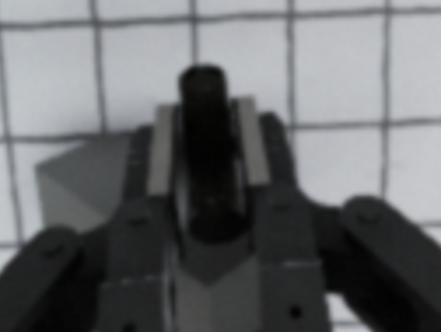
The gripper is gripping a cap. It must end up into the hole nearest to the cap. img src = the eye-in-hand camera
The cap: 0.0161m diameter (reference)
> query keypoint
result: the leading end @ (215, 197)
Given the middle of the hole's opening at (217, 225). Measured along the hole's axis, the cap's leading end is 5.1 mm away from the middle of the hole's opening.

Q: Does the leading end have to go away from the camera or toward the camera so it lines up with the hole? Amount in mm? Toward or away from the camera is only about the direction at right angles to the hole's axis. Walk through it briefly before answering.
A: Leading end at (215, 197), hole at (217, 225)
Gap along the axis ≈ 5.1 mm
Pushed straight in, it lands at (216, 212)
Its miss has a component of 13.4 px away from the camera
Scale that way ≈ 1.97 px/mm
Offset = 13.4 / 1.97 = 6.8 mm
Final answer: 6.8 mm toward
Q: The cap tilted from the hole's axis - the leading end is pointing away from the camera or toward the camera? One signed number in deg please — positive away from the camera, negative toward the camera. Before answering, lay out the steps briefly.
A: If it were straight, the cap would be seen about 58° from end-on
It's seen about 48° from end-on
Its rear end leans 58 - 48 = 10° toward the camera, so its leading end points away from the camera
Final answer: 10
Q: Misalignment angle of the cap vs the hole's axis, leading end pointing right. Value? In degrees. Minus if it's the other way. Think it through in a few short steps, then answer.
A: Leading end at (215, 197)
30 mm back along its center line: (206, 116)
If it were straight, that would be at (207, 106)
The difference has a component of 1.5 px left
At about 3.42 px/mm, that's 1.5 / 3.42 = 0.4 mm
Its rear end leans asin(0.4 / 30) = 1° that way, so its leading end points right
Final answer: 1
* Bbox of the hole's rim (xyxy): [188, 207, 247, 244]
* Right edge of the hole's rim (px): (247, 222)
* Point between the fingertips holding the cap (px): (209, 141)
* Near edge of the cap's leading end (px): (216, 216)
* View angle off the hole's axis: 56°
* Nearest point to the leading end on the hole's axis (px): (216, 210)
